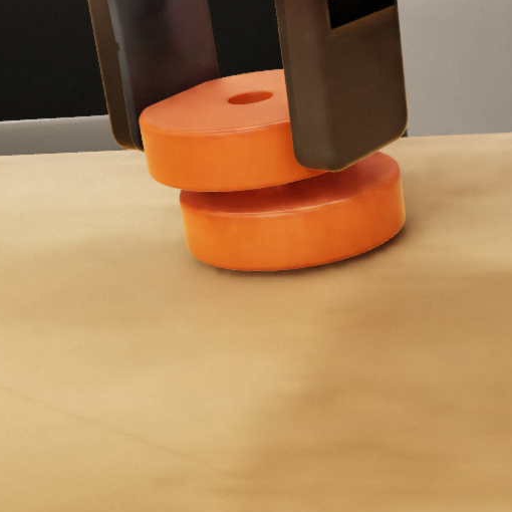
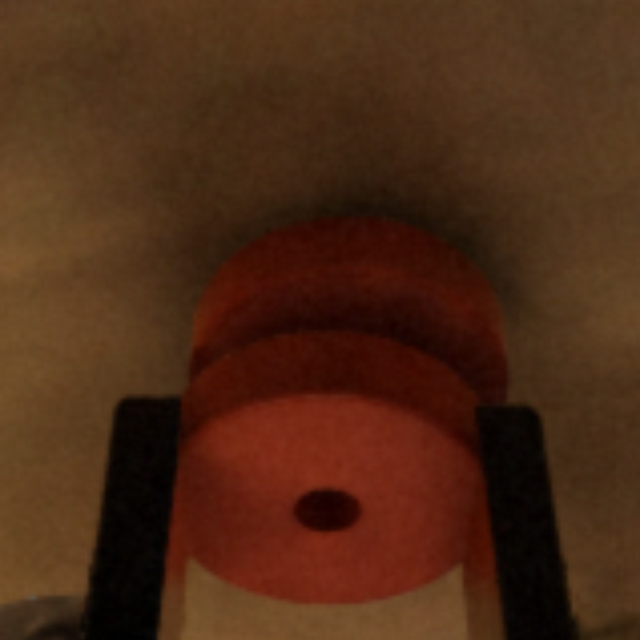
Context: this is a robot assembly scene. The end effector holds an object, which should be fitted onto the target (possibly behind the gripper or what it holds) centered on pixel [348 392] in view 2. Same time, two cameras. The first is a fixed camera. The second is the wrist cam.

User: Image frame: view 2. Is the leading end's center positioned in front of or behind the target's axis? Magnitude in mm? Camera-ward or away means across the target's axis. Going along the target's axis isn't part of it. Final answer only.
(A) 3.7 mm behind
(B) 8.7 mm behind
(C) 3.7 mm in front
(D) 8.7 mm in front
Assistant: A
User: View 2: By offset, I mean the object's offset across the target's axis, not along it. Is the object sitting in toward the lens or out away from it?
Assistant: out
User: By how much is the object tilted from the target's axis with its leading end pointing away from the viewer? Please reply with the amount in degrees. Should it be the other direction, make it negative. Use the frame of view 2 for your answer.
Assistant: -1
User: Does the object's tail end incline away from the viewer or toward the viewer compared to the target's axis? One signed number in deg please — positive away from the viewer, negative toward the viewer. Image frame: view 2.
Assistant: +1
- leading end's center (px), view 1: [260, 157]
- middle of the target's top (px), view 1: [288, 176]
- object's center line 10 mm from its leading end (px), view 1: [251, 98]
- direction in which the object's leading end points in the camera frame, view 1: [0.14, 0.93, 0.35]
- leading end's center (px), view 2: [328, 441]
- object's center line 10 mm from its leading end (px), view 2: [327, 509]
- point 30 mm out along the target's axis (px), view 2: [349, 601]
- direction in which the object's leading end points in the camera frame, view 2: [0.03, -0.78, 0.62]
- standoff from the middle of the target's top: 4.4 mm
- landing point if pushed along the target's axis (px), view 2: [328, 414]
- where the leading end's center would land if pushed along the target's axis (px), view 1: [264, 182]
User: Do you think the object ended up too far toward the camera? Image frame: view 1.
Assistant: Yes
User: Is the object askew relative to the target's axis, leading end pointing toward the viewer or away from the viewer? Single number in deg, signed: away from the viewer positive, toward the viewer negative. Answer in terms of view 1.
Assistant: +1
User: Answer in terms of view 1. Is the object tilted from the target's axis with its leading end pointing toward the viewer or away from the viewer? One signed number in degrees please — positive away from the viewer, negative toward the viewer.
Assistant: +1
